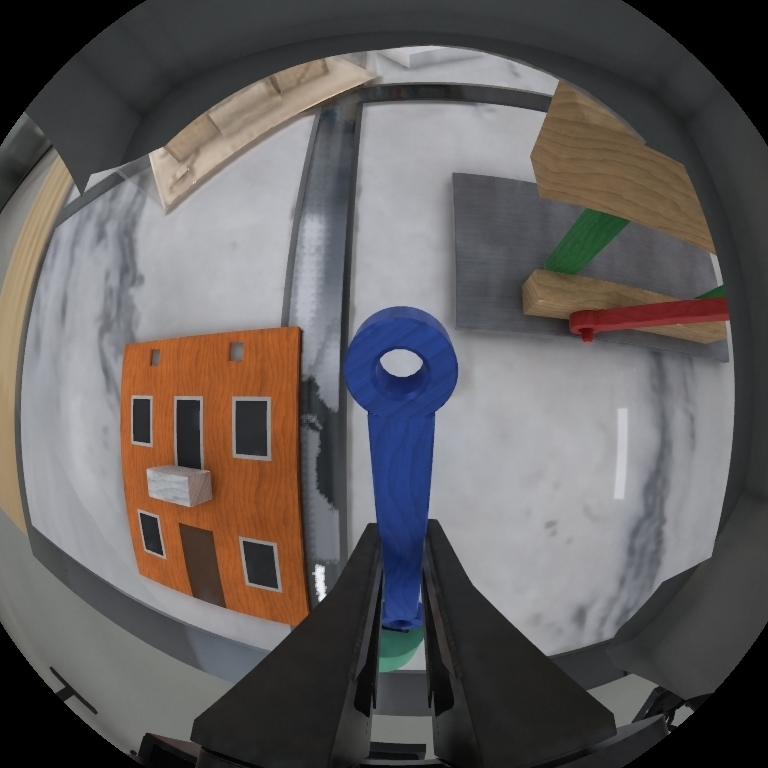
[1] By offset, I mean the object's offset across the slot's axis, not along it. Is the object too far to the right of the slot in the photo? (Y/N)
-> Y
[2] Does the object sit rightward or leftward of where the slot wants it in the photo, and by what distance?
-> Rightward, 8.2 mm
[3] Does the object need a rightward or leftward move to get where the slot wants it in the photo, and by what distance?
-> Leftward, 8.2 mm
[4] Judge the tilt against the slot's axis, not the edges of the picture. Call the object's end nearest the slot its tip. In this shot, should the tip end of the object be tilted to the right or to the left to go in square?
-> It should be tilted to the left.
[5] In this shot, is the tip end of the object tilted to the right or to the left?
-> It's tilted to the right.
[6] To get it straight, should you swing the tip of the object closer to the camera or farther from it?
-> closer
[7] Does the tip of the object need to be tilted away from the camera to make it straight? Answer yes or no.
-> no
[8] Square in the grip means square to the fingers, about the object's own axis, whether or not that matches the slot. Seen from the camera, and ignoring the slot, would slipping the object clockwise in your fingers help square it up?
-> No
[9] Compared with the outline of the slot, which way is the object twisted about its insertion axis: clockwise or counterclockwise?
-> It's twisted counterclockwise.
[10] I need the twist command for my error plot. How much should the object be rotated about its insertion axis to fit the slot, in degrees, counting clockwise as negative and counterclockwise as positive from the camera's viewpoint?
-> -4°
